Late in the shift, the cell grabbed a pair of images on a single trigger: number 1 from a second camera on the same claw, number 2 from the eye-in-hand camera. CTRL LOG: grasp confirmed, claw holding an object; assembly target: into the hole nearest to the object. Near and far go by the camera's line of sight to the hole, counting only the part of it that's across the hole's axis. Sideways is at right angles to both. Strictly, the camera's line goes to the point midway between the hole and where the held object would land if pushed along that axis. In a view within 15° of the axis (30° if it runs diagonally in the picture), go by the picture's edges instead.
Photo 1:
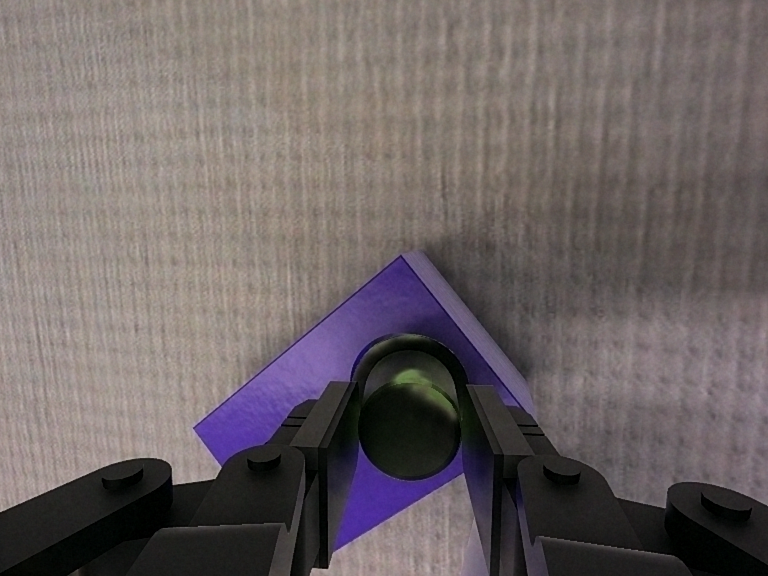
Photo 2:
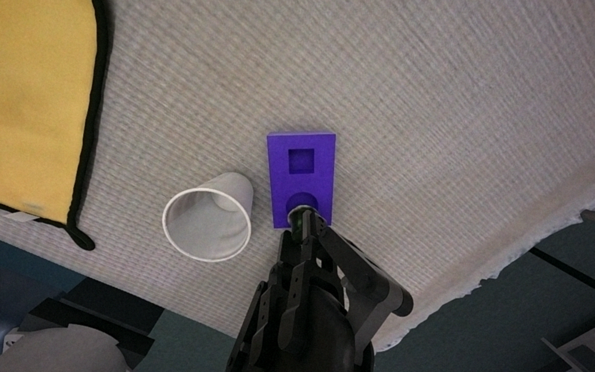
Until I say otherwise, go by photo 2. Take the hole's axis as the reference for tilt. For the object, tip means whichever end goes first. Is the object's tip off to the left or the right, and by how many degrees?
The right, 5°

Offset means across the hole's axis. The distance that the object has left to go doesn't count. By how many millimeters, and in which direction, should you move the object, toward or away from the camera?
6 mm toward the camera

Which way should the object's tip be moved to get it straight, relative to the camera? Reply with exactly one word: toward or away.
away

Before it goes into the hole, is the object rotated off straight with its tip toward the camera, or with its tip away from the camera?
It's rotated with its tip toward the camera.
